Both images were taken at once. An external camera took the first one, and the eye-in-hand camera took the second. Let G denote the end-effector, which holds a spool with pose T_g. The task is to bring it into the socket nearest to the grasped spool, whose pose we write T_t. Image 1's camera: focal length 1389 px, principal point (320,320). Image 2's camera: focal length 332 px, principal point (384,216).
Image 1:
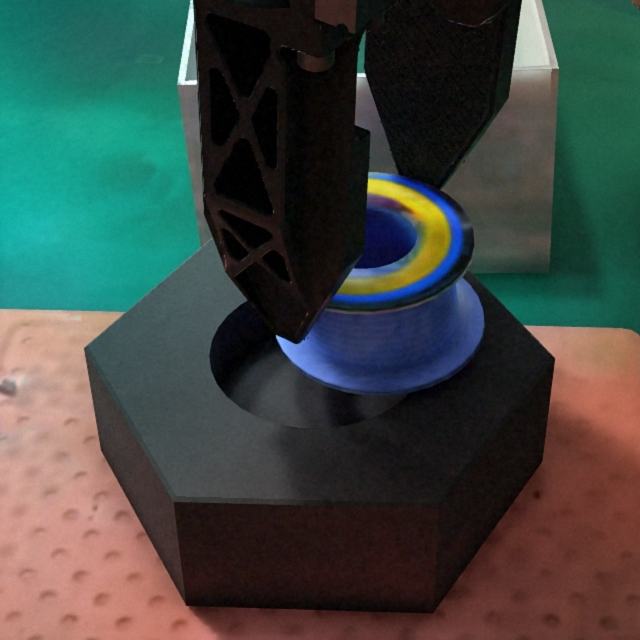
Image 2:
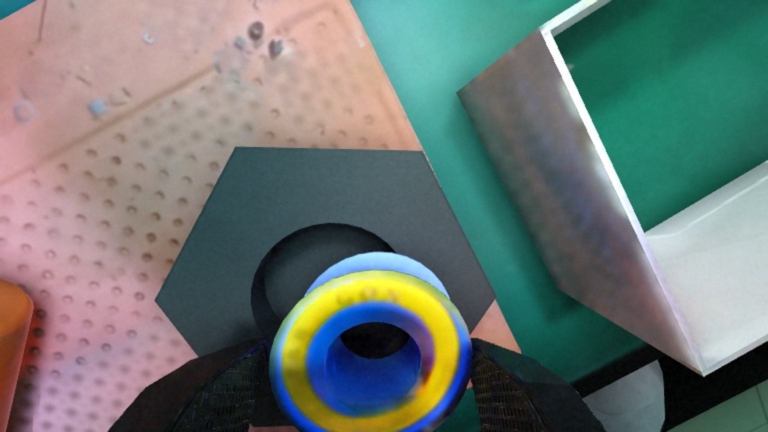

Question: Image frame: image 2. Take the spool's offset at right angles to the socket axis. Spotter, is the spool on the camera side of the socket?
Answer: No

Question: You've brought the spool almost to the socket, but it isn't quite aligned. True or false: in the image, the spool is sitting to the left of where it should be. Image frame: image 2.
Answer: False

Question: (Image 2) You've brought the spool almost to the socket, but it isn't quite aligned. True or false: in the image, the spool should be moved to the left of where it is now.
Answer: True

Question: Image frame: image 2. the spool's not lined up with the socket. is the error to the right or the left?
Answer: to the right
